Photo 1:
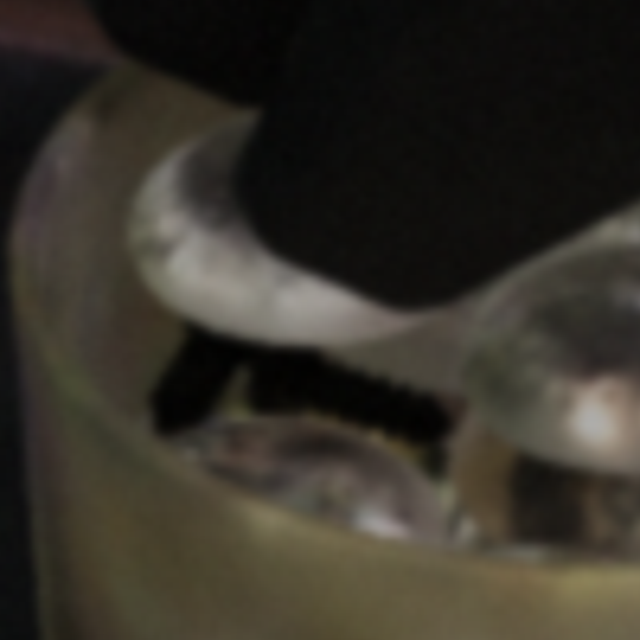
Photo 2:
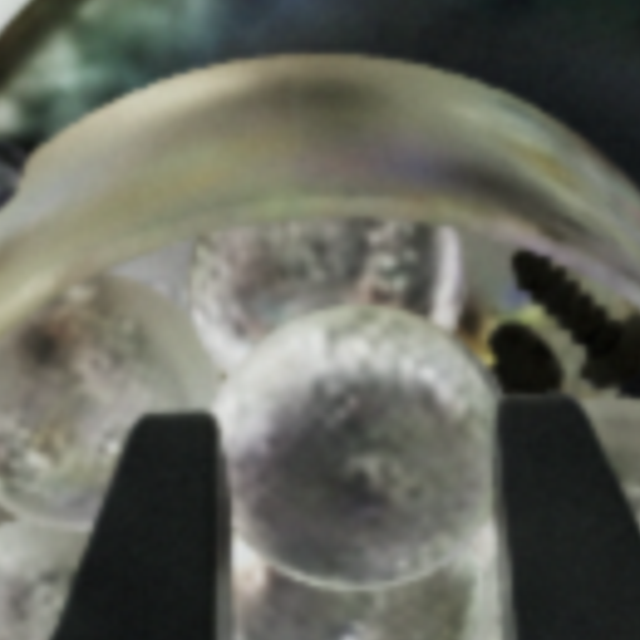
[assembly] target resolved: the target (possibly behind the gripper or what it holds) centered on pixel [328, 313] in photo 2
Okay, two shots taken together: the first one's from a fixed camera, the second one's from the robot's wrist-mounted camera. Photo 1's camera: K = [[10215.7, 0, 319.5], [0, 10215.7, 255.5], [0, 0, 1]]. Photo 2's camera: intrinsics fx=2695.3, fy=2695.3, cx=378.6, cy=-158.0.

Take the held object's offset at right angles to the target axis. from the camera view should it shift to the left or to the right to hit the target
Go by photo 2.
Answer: to the left
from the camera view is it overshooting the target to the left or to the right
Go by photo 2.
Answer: to the right
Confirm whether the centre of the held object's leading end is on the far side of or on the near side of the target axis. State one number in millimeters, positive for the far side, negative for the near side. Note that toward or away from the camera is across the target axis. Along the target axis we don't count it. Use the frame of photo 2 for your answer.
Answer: 2
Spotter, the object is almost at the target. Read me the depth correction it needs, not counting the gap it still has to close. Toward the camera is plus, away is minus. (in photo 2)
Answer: +2 mm
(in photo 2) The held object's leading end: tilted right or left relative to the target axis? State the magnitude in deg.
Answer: 0°
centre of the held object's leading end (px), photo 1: (308,250)
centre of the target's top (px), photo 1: (277,474)
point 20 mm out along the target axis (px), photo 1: (282,87)
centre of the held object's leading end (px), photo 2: (358,439)
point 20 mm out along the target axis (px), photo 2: (342,506)
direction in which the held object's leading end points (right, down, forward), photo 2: [-0.04, -0.28, 0.96]
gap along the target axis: 11 mm
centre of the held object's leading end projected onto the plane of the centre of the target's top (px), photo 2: (349,342)
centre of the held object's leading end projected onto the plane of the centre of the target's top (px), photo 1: (305,453)
